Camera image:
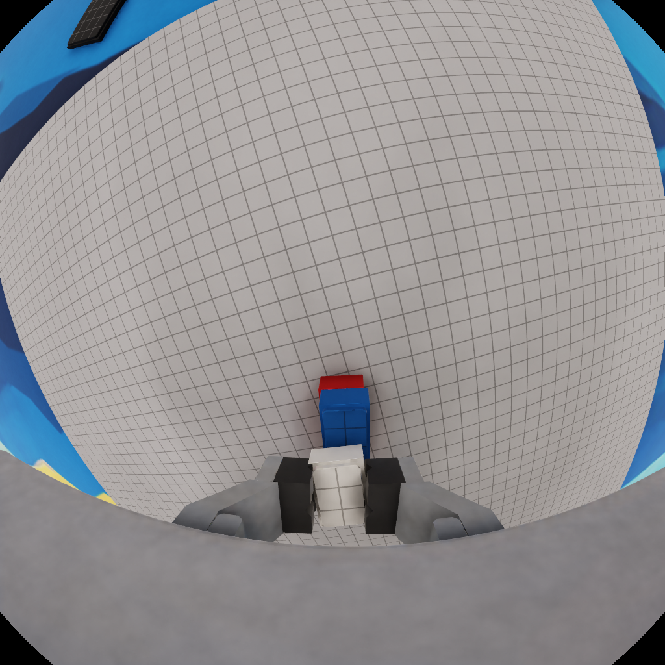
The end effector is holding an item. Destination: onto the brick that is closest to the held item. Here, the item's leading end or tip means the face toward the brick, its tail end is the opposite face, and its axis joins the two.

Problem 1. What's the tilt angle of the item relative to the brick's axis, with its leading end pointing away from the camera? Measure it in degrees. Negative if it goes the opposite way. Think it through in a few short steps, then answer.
If it were straight, the item would be seen about 47° from end-on
It's seen about 31° from end-on
Its tail end leans 47 - 31 = 16° nearer to the camera, so its leading end points further from the camera
Answer: +16
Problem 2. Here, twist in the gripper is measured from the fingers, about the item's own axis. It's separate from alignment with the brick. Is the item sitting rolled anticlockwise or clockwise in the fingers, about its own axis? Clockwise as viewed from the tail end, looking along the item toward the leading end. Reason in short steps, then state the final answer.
Across its leading end, its midline runs from (316, 481) to (365, 476)
Square in the fingers, that would run from (316, 478) to (365, 479)
So it's rolled about 8° anticlockwise
Answer: anticlockwise
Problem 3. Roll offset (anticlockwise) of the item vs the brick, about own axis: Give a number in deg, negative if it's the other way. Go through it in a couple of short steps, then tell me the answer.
Across its leading end, its midline runs from (316, 481) to (365, 476)
Matched to the brick, that would run from (316, 479) to (365, 478)
So it's rolled about 4° anticlockwise
Answer: +4
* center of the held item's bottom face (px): (341, 479)
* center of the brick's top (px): (347, 464)
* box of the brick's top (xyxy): [321, 409, 367, 505]
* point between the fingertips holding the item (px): (340, 475)
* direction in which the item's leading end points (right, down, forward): [0.04, -0.05, 1.00]
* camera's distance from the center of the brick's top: 10.5 cm
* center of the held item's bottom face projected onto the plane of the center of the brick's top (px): (341, 463)
